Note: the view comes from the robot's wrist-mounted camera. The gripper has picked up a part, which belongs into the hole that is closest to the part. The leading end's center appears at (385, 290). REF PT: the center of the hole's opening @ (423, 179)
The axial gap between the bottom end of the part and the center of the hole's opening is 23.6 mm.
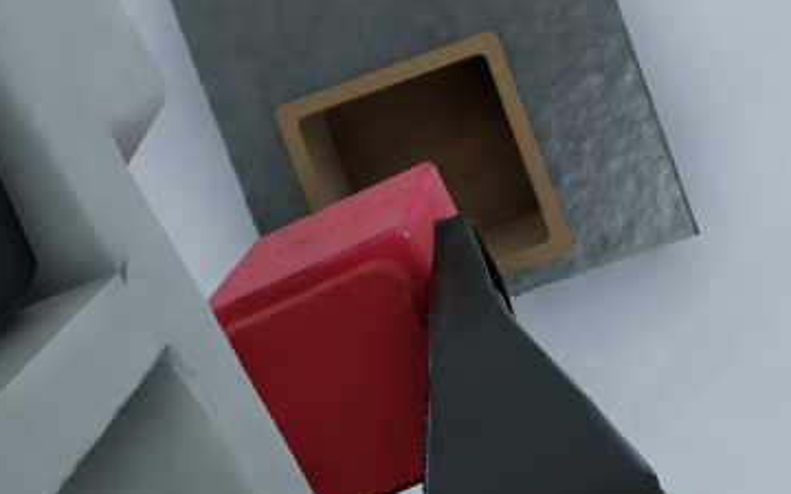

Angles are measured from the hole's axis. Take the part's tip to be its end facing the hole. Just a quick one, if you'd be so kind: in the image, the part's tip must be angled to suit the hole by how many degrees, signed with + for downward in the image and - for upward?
+2.2°

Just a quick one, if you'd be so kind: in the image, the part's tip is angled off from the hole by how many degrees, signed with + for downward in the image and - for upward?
-2.2°

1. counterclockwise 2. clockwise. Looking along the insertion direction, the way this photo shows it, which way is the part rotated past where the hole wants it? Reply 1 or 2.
1

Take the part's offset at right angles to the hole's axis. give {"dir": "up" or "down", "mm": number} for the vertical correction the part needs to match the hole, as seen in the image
{"dir": "up", "mm": 12.9}
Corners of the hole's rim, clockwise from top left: (295, 119), (483, 51), (552, 240), (364, 304)
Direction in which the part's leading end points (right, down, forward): [0.08, -0.11, 0.99]
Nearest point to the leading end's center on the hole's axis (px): (412, 209)
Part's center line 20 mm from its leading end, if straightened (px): (370, 331)
